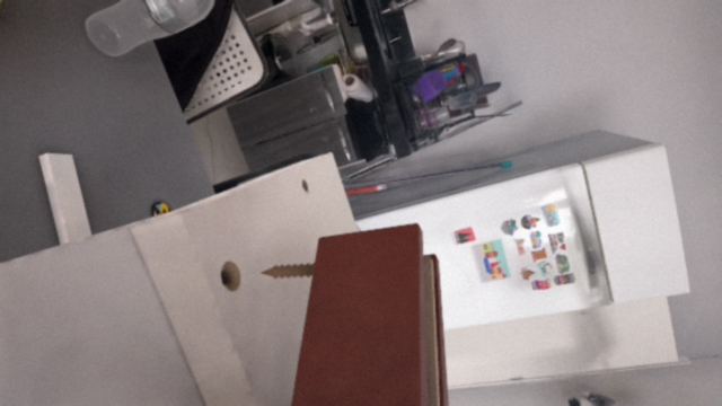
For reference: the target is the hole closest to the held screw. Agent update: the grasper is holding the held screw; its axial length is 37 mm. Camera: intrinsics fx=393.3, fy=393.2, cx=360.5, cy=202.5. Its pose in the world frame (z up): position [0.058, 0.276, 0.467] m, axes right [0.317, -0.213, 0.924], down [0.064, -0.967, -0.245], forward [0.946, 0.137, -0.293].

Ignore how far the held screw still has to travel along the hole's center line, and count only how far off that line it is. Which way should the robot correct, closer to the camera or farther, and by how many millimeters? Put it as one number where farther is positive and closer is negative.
-3.8 mm
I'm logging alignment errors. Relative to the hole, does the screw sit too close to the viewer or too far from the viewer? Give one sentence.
It sits too far from the viewer.
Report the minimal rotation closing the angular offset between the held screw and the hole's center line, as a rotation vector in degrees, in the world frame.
[-8, 0, 0]
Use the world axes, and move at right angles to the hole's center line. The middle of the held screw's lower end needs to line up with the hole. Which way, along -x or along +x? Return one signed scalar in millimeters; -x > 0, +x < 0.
3.9
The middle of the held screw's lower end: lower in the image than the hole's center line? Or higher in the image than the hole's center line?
Lower
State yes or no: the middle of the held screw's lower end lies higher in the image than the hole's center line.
No
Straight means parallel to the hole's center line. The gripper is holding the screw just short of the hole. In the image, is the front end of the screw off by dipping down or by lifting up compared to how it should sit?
up
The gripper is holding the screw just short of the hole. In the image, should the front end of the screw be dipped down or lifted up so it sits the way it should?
down
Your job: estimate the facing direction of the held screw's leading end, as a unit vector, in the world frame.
[0.01, 0.14, -0.99]
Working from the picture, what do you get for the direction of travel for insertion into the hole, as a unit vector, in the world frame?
[0.00, 0.00, -1.00]
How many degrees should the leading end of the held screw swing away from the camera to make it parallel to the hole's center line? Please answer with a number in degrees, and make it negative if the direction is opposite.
-0.7
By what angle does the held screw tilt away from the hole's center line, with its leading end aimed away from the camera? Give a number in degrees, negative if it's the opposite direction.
0.7
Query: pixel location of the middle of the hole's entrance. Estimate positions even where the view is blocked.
[231, 276]
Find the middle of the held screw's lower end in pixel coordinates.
[259, 272]
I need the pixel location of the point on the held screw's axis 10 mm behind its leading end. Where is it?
[294, 270]
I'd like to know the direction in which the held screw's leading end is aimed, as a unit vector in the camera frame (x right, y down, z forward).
[-0.94, 0.10, 0.32]
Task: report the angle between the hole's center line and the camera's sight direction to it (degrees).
53.0
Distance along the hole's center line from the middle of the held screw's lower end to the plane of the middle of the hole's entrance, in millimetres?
5.8 mm
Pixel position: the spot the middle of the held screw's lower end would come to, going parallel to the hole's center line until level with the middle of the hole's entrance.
[240, 277]
